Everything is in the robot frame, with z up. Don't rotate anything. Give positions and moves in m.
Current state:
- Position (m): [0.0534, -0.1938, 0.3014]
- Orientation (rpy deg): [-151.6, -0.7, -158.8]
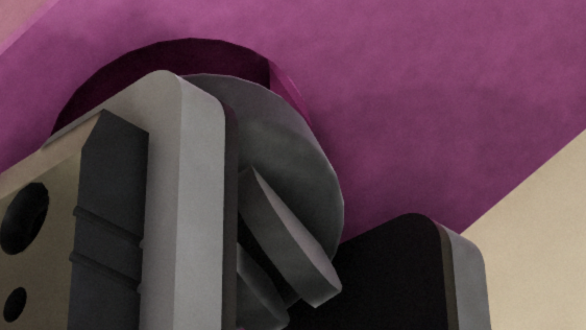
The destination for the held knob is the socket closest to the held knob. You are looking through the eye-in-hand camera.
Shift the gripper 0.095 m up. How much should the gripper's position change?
[0.0000, 0.0000, 0.0950]
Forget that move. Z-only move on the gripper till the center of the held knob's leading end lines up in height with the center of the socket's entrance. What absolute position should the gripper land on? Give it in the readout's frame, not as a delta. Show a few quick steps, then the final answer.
Now at [0.0534, -0.1938, 0.3014]
Move by [0.0000, 0.0000, -0.0013]
x: 0.0534 + 0.0000 = 0.0534
y: -0.1938 + 0.0000 = -0.1938
z: 0.3014 - 0.0013 = 0.3001
So: [0.0534, -0.1938, 0.3001]
